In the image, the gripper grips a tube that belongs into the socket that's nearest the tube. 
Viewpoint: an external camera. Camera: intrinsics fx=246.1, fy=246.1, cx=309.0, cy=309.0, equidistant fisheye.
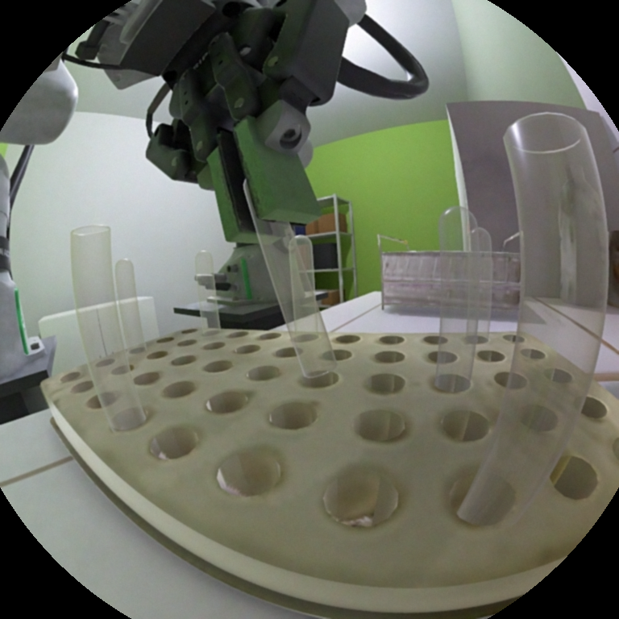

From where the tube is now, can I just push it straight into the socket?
Not yet. Swing the tube's top 15 degrees to the right and 10 degrees toward the viewer, pivoting on its leading end. Then slide it straight in.

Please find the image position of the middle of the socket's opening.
[320, 378]

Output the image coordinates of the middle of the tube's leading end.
[321, 371]

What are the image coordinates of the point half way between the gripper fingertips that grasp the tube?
[273, 226]

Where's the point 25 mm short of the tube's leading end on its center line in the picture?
[295, 296]

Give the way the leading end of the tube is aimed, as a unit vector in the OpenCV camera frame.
[0.32, 0.95, 0.00]

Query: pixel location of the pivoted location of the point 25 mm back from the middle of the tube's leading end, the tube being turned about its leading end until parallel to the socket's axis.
[316, 293]

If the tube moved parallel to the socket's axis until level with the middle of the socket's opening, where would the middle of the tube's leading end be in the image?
[321, 378]
